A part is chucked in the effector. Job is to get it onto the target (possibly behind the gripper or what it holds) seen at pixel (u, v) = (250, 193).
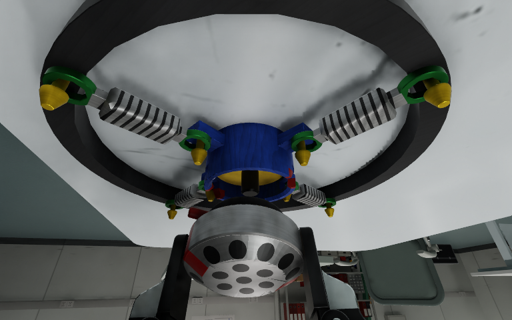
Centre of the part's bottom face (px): [245, 221]
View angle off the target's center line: 68°
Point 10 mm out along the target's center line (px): [250, 208]
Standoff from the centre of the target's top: 18.3 mm
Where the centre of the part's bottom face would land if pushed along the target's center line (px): [246, 193]

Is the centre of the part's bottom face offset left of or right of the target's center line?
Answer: Left

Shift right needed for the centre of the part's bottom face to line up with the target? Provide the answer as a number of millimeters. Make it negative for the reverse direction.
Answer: +2.7

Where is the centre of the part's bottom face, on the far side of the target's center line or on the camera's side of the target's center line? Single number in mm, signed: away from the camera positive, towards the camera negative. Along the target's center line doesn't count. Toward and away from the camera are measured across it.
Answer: -0.2

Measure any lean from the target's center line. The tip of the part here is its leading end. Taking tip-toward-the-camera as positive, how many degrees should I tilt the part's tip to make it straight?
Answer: 21 degrees

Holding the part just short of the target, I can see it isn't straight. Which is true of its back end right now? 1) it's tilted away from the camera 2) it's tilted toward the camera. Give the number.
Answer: 2
